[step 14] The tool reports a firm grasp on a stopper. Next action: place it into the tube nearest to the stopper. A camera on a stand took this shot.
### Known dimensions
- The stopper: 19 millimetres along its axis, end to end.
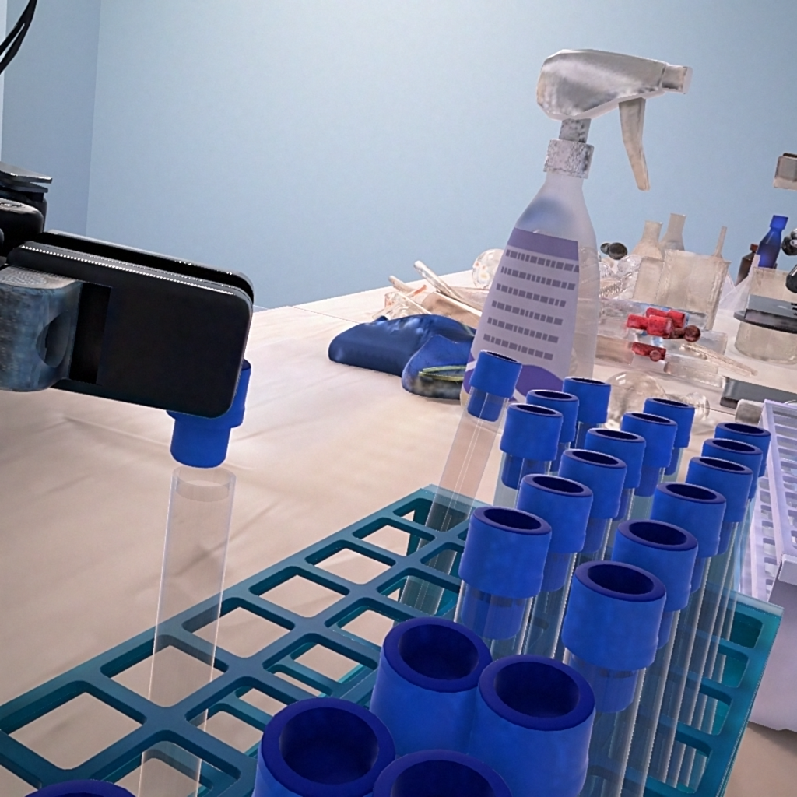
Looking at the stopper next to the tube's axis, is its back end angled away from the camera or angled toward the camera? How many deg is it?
0°

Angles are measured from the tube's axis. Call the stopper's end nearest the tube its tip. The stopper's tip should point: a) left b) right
b

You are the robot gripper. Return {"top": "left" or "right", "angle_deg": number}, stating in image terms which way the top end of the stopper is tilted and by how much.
{"top": "right", "angle_deg": 4}

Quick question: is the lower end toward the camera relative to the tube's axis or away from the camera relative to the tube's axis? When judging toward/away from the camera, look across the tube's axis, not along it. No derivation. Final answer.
Toward

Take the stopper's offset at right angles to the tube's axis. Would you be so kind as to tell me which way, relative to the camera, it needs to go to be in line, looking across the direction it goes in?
Away from the camera

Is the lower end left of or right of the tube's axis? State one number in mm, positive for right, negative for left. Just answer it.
-1.6

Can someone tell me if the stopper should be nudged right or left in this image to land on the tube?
It should be nudged right.
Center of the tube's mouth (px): (204, 476)
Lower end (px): (197, 458)
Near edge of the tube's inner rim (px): (203, 486)
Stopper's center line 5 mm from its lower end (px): (201, 432)
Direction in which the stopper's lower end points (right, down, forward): [-0.22, 0.94, 0.26]

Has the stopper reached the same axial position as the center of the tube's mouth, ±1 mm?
No
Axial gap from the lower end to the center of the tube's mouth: 4.6 mm
